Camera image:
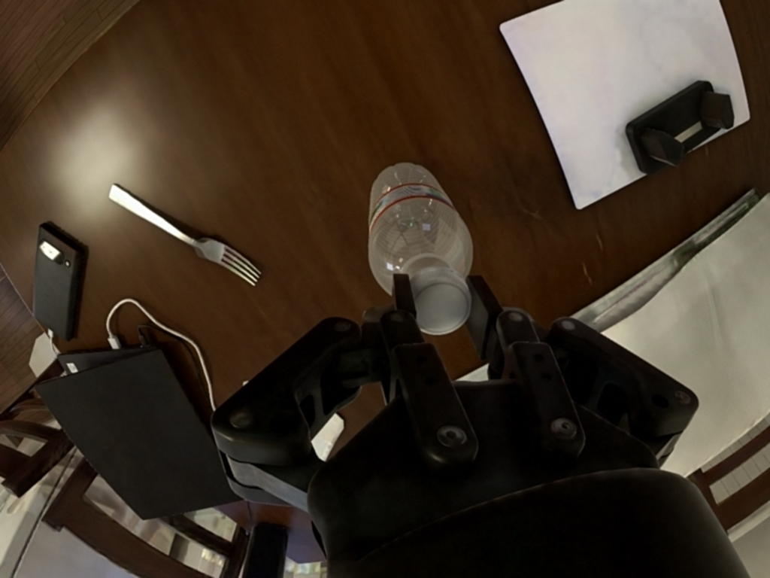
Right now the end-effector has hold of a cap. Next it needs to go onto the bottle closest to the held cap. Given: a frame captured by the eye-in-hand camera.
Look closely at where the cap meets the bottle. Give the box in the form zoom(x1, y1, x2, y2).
zoom(360, 220, 500, 360)
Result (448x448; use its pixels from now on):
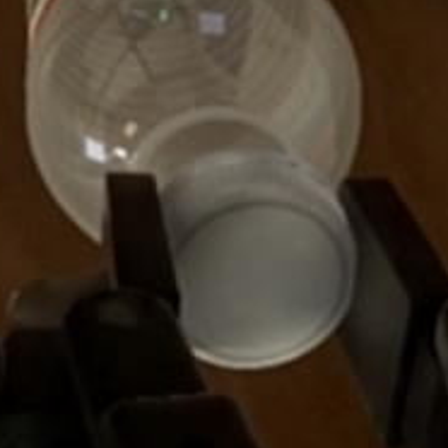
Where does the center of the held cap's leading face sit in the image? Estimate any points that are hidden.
(244,242)
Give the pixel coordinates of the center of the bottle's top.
(225,223)
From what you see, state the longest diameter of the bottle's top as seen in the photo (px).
161
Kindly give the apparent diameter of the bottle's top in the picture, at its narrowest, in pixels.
141
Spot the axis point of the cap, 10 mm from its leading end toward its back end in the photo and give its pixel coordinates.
(255,277)
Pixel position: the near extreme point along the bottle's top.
(205,152)
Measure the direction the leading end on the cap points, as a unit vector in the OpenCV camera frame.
[-0.03, -0.45, 0.89]
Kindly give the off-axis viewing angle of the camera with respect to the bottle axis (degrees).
29
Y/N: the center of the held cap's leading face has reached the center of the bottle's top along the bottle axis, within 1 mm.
no
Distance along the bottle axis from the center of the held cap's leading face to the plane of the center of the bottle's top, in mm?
16.6 mm
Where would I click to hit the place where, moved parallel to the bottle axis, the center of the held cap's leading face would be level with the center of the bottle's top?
(229,189)
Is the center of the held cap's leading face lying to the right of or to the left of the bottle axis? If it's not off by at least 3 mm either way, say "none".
none
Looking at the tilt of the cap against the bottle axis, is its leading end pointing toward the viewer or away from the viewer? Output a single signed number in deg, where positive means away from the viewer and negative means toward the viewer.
1
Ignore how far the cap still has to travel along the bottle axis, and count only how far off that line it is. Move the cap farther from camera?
Yes
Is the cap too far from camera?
No
